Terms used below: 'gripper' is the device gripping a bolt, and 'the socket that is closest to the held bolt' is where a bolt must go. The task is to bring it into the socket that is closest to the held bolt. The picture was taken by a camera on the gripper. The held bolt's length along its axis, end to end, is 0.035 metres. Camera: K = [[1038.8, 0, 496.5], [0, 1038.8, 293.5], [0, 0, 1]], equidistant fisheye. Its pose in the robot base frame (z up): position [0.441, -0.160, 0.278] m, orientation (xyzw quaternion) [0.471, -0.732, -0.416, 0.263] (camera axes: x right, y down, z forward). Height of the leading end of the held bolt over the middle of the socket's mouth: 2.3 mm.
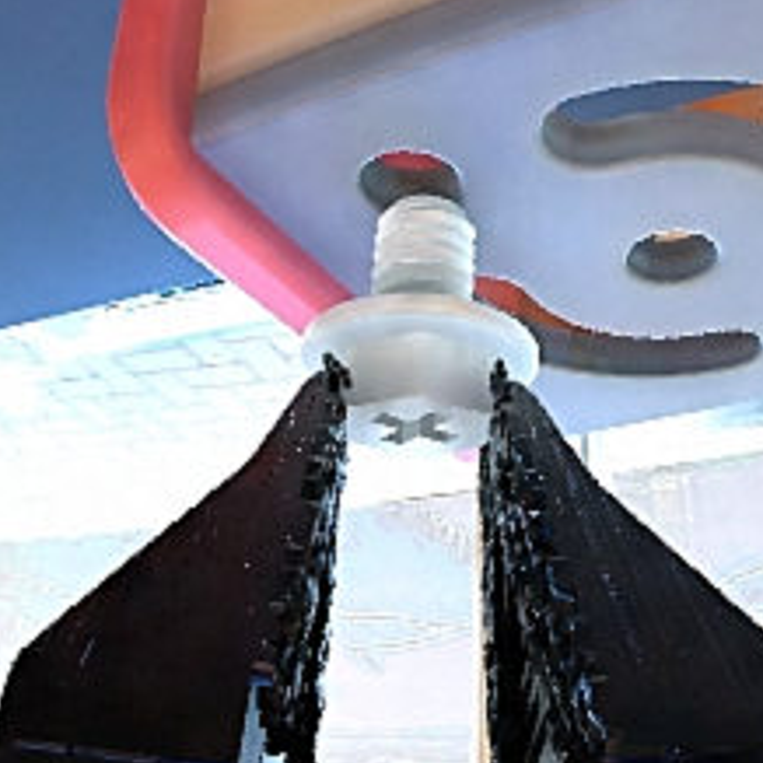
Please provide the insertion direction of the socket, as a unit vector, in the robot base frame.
[0.00, 0.00, -1.00]
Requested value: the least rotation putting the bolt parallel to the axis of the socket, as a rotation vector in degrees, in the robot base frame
[0, 1, 0]
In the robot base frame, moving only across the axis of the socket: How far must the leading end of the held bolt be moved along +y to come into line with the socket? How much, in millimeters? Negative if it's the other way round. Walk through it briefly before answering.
Move right ≈ -2.5 mm, along [-0.51, -0.86, 0.00]
Move to the far side ≈ -5.5 mm, along [-0.86, 0.51, 0.00]
y: -2.5 × -0.86 + -5.5 × 0.51 = -0.7 mm
=> -0.7
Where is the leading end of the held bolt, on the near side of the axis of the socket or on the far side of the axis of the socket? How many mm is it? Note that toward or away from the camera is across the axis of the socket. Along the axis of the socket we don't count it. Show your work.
Leading end at (423, 219), socket at (409, 184)
Gap along the axis ≈ 2.3 mm
Pushed straight in, it lands at (424, 206)
Its miss has a component of 21.2 px to the far side
Scale that way ≈ 3.84 px/mm
Offset = 21.2 / 3.84 = 5.5 mm
=> Far side, 5.5 mm
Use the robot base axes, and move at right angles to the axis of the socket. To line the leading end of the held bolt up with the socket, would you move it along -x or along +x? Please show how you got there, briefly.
Move right ≈ -2.5 mm, along [-0.51, -0.86, 0.00]
Move to the far side ≈ -5.5 mm, along [-0.86, 0.51, 0.00]
x: -2.5 × -0.51 + -5.5 × -0.86 = 6.0 mm
=> +x
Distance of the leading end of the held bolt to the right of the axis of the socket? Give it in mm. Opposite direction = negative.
2.5
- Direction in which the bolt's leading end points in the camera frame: [0.01, -0.86, 0.51]
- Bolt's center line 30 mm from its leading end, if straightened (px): (414, 394)
